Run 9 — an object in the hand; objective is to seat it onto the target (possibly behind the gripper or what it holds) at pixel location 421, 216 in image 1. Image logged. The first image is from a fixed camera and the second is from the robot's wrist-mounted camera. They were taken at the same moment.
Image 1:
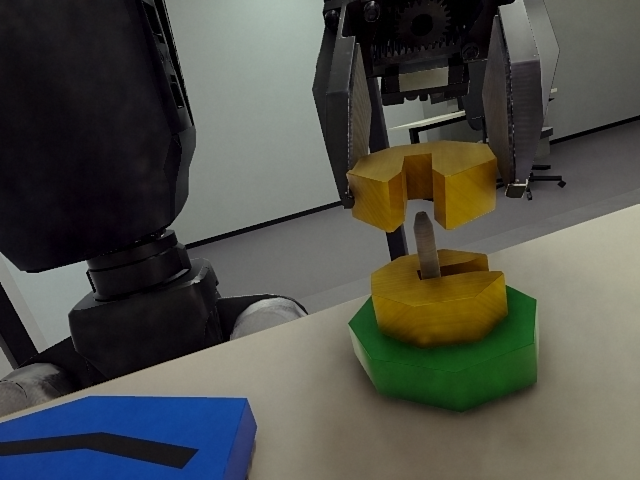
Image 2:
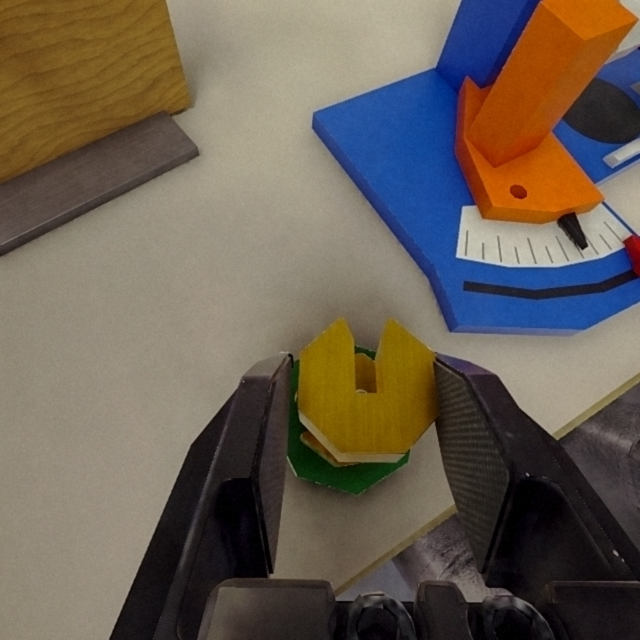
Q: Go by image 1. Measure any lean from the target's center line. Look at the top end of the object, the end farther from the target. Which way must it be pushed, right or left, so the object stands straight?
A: Left

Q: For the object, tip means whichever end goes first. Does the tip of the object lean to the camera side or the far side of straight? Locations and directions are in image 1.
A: It leans to the far side, by 8°.

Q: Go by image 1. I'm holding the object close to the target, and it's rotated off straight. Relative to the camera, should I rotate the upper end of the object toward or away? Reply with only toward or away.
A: away
